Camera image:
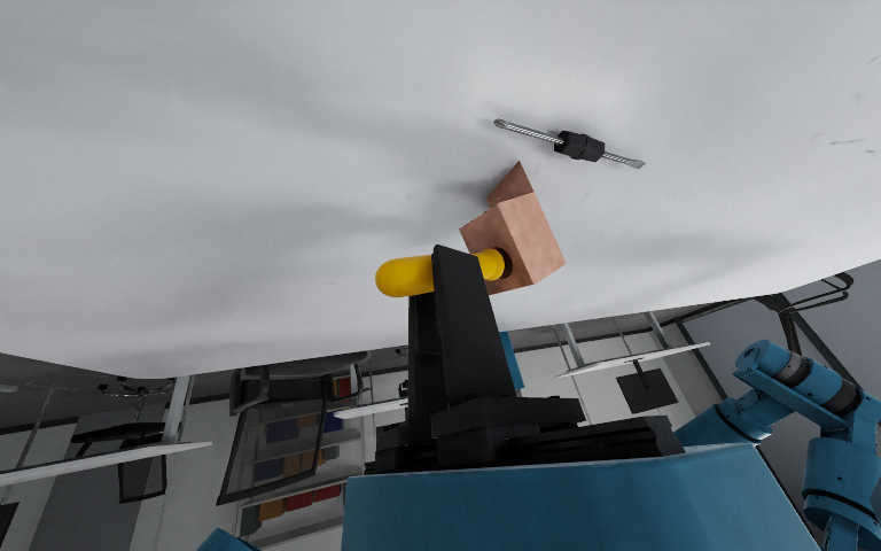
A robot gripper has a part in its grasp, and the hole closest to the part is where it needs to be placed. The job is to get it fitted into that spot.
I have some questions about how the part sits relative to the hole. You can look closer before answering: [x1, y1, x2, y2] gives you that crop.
[390, 210, 540, 360]
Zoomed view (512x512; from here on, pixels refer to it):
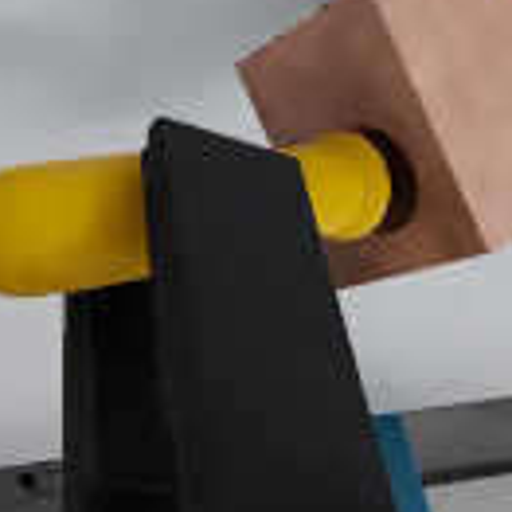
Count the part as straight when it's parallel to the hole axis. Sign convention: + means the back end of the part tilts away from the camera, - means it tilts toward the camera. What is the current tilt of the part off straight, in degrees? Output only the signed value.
-8
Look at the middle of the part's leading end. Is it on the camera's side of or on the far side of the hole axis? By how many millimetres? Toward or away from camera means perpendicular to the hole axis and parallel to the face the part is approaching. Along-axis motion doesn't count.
Far side, 2.1 mm
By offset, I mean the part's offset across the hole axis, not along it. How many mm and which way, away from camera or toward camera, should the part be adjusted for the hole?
2.1 mm toward the camera.
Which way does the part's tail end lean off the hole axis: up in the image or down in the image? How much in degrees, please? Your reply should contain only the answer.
Up, 12°
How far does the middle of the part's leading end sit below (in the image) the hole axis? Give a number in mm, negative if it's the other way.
-1.0
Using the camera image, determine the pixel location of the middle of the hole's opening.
(370, 180)
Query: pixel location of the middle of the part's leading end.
(348, 184)
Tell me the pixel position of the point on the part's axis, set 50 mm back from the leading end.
(125, 216)
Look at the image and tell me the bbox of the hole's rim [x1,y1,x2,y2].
[326, 125, 418, 233]
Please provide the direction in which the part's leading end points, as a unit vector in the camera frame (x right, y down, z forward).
[0.76, -0.12, 0.64]
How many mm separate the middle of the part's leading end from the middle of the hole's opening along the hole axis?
3.3 mm
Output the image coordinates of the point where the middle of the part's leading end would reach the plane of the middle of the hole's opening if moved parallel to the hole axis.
(360, 178)
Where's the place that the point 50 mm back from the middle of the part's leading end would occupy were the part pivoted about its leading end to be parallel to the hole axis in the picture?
(128, 294)
